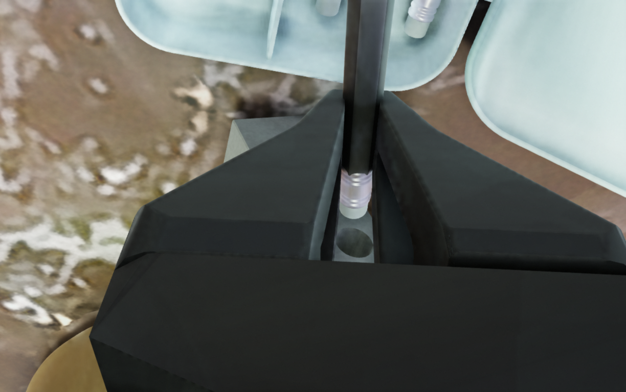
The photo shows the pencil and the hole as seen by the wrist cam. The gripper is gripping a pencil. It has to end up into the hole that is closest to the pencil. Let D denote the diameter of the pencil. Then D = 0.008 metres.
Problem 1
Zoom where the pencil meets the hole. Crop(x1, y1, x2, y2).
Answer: crop(240, 130, 420, 310)
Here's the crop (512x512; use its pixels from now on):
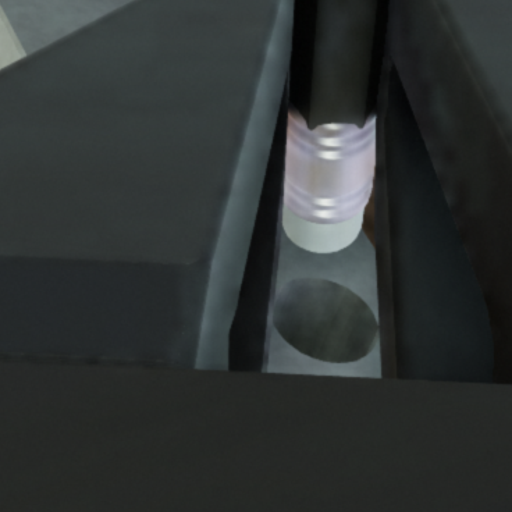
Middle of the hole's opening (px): [324, 319]
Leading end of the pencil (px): [321, 224]
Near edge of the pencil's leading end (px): [309, 256]
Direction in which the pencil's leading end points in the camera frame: [0.00, 0.59, 0.81]
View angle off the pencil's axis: 35°
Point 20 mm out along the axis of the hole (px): [393, 163]
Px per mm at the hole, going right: 10.8
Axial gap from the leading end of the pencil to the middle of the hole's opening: 12.8 mm
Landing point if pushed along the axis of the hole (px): [280, 322]
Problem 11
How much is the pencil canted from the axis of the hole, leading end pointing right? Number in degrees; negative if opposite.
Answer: 10
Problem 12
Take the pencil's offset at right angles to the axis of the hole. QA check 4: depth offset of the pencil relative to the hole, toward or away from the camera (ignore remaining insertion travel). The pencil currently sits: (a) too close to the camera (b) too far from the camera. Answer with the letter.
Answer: a
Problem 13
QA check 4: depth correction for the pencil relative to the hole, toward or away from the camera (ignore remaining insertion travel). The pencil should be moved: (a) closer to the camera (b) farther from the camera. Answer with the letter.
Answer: b
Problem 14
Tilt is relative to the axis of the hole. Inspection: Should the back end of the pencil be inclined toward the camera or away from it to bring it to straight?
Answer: The back end should be inclined 15° away from the camera.
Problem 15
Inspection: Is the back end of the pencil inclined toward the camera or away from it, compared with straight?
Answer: The back end is inclined 15° toward the camera.
